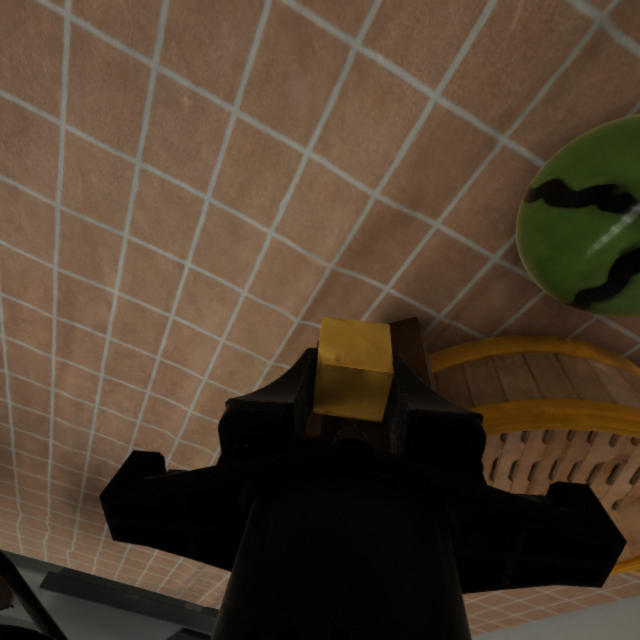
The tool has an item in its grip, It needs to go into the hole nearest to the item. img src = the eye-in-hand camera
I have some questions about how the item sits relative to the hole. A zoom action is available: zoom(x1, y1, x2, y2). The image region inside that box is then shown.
zoom(270, 340, 420, 490)
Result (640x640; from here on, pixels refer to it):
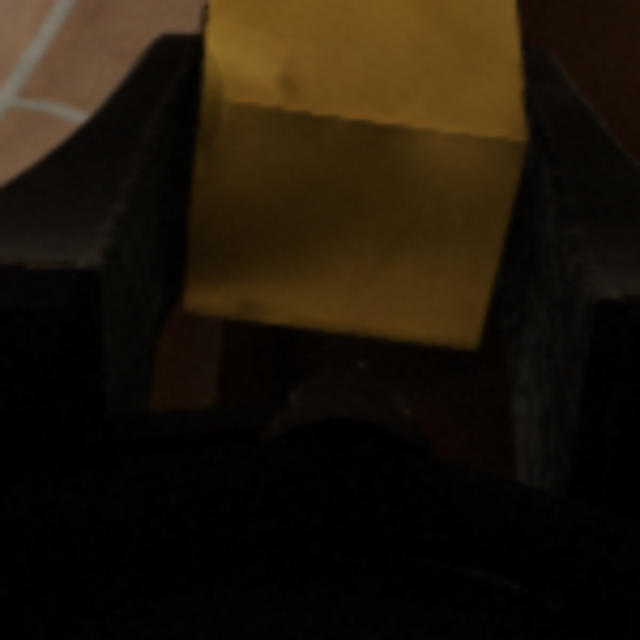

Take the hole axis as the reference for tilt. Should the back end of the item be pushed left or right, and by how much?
Left, 23.6°

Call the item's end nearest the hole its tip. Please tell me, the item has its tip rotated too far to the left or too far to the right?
Too far to the left.

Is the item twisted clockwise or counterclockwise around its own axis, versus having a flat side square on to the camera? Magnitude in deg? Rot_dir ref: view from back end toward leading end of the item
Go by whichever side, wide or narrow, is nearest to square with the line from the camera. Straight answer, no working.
5.5 degrees counterclockwise

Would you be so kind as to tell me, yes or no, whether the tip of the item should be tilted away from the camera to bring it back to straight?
No

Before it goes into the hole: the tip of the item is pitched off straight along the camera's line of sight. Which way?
Away from the lens
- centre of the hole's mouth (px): (360, 266)
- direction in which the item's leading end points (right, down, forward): [-0.07, 0.79, 0.61]
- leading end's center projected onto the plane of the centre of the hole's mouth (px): (359, 269)
